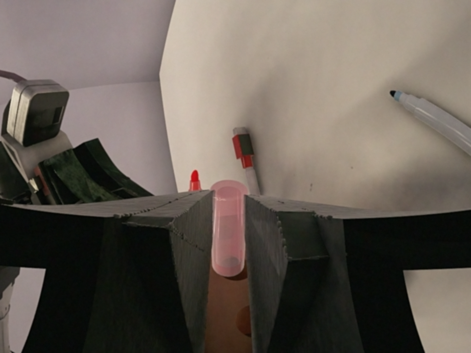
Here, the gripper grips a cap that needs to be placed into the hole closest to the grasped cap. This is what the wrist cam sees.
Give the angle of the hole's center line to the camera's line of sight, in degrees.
46
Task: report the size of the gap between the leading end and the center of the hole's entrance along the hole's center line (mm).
2.6
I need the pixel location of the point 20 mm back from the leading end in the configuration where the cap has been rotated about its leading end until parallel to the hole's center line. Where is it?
[228, 226]
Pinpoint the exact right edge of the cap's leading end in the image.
[244, 264]
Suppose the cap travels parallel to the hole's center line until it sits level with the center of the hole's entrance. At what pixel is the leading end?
[228, 268]
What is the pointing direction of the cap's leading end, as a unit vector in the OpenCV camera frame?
[-0.03, 0.88, 0.48]
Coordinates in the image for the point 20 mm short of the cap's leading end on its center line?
[228, 230]
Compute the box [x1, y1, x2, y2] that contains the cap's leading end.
[212, 252, 243, 276]
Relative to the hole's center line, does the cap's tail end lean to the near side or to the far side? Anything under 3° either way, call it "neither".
Near side
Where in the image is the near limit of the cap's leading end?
[227, 276]
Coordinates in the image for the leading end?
[228, 264]
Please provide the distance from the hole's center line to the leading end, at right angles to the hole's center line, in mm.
3.4
